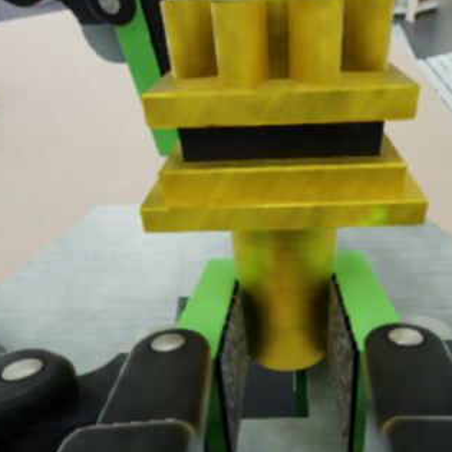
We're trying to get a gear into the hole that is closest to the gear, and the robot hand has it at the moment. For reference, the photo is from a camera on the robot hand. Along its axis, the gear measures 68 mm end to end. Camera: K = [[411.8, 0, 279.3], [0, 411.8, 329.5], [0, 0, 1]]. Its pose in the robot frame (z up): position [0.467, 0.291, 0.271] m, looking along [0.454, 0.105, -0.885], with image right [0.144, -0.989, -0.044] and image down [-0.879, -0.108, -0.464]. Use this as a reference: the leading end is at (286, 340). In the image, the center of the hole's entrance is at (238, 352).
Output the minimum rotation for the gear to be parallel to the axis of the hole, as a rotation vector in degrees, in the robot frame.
[3, -22, 0]
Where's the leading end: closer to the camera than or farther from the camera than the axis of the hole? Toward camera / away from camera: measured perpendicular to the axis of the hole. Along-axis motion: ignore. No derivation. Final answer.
closer
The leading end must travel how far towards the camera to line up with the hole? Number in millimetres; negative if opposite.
-2.6
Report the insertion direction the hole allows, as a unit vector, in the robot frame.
[0.00, 0.00, -1.00]
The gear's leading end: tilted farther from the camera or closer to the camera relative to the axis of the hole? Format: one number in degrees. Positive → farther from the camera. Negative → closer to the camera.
-21.3
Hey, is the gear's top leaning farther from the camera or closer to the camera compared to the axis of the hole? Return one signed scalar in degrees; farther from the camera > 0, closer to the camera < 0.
+21.3
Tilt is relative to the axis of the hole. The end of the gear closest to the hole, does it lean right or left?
It leans left.
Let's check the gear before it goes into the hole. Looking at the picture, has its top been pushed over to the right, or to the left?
Right
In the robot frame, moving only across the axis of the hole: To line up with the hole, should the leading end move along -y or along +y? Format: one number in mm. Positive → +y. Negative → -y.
+13.1
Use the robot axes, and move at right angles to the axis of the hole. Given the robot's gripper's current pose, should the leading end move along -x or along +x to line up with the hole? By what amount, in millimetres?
-x, 1.8 mm
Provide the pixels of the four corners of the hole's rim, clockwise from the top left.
(179, 297), (304, 293), (309, 417), (163, 420)
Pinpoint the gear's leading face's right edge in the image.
(329, 334)
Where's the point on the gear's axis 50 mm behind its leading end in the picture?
(281, 126)
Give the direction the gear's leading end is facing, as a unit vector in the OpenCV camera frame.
[0.03, 0.76, 0.65]
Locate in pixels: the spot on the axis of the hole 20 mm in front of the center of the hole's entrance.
(227, 315)
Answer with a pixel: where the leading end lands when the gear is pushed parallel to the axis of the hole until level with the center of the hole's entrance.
(287, 352)
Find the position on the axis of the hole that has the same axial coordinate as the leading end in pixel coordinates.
(235, 340)
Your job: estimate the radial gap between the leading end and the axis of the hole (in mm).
13.2 mm
